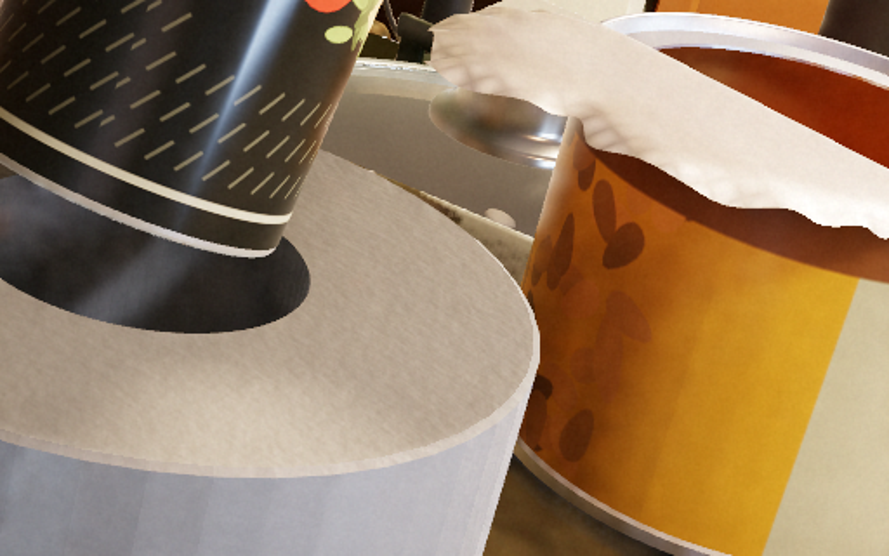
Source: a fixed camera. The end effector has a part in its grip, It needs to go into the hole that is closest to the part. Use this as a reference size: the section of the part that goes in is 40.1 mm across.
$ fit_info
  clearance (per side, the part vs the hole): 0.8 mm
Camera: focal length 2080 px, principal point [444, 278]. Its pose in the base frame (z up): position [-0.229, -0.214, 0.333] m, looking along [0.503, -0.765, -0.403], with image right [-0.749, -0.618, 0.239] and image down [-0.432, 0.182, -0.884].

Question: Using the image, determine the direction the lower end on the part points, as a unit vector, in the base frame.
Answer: [0.00, 0.29, -0.96]

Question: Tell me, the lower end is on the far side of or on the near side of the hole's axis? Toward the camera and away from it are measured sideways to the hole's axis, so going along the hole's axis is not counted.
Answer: Far side

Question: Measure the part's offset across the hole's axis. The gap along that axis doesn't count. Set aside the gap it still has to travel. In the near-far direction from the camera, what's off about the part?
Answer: It's too far from the camera.

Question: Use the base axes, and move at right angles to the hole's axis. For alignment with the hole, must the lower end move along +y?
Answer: No

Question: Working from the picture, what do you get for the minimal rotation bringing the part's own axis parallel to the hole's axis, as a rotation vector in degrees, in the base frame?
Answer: [-17, 0, 0]

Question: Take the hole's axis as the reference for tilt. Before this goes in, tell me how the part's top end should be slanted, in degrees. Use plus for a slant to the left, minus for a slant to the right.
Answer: +11°

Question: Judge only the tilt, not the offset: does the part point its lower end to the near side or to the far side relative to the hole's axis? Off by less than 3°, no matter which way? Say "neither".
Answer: Near side

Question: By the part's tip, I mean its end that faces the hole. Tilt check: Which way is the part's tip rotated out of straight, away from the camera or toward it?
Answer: The tip is rotated 12° toward the camera.

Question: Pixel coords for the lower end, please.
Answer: [118, 185]

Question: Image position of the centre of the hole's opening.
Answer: [137, 246]

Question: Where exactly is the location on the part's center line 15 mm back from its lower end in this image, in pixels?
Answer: [167, 67]

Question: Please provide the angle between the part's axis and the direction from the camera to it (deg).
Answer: 79

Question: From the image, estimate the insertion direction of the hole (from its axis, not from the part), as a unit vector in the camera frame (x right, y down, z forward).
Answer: [-0.24, 0.88, 0.40]

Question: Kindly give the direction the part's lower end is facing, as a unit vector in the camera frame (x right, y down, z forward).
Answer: [-0.41, 0.90, 0.17]

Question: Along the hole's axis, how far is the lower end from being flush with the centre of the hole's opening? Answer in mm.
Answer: 6.6 mm

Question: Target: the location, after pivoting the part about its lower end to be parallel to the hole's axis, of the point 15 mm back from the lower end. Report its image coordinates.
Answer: [141, 66]

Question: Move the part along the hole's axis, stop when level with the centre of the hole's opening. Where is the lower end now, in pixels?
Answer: [108, 235]
